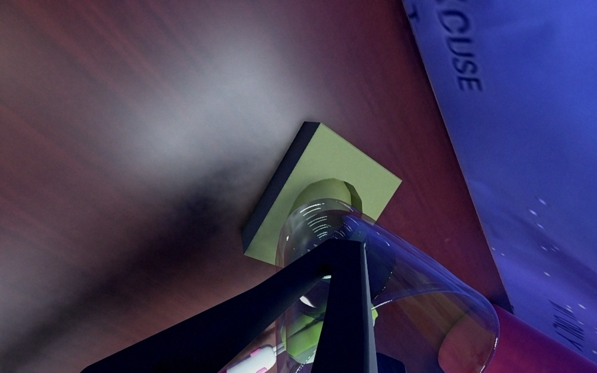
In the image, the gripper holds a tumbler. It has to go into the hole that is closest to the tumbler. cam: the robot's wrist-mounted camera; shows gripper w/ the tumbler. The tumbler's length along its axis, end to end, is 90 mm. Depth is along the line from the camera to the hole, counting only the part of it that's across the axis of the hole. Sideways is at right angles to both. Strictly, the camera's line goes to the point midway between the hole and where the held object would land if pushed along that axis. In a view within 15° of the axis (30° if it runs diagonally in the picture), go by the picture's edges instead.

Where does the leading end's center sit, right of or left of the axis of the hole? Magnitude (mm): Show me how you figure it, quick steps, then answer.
Leading end at x=321, y=236, hole at x=326, y=216
Gap along the axis ≈ 26.6 mm
Pushed straight in, it lands at x=308, y=220
Its miss has a component of 16.4 px left
Scale that way ≈ 1.19 px/mm
Offset = 16.4 / 1.19 = 13.8 mm
Answer: left, 13.8 mm
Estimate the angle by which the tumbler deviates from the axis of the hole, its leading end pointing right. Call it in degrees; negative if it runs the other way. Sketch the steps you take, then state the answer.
Leading end at x=321, y=236
50 mm back along its center line: x=350, y=290
If it were straight, that would be at x=360, y=285
The difference has a component of 10.6 px left
At about 1.96 px/mm, that's 10.6 / 1.96 = 5.4 mm
Its back end leans asin(5.4 / 50) = 6° that way, so its leading end points right
Answer: 6
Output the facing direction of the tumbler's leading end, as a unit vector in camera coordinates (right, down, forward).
[-0.20, -0.34, 0.92]
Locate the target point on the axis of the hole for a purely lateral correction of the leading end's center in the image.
x=342, y=231
